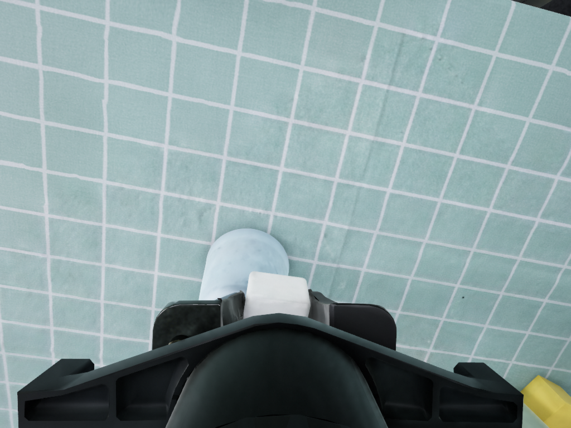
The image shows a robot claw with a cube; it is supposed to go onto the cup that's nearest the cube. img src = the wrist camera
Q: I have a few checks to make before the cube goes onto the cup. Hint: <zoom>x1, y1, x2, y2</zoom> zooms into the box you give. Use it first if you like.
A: <zoom>150, 100, 420, 370</zoom>
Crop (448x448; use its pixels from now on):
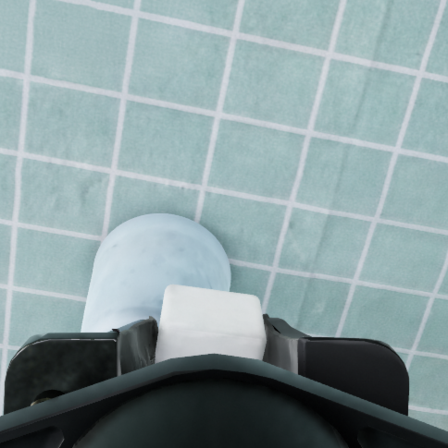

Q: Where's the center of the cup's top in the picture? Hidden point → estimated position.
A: (145, 374)

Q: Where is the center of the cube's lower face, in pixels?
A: (206, 328)

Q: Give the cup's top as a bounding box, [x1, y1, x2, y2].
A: [78, 317, 211, 427]

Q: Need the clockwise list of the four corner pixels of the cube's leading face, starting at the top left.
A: (167, 281), (259, 293), (242, 371), (155, 361)

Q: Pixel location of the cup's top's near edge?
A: (149, 317)

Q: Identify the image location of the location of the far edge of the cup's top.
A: (140, 427)

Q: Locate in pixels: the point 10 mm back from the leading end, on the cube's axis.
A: (206, 345)

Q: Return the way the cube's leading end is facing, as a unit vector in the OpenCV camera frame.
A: [-0.03, -0.33, 0.94]

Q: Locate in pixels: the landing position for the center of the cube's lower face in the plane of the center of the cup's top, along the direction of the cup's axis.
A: (206, 306)

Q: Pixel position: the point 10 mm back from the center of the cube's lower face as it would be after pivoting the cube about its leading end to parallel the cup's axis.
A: (206, 344)

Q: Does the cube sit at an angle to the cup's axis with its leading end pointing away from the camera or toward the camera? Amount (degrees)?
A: 0 degrees

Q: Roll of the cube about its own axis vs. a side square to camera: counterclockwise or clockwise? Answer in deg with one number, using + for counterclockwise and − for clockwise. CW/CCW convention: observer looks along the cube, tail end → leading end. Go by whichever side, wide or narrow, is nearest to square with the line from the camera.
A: -9

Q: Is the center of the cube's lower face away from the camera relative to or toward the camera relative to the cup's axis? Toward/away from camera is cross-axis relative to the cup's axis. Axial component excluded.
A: toward

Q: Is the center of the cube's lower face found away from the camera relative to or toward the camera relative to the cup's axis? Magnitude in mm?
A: toward, 34 mm

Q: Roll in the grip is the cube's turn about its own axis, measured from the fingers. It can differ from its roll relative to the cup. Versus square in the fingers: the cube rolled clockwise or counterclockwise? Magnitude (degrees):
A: clockwise, 8 degrees
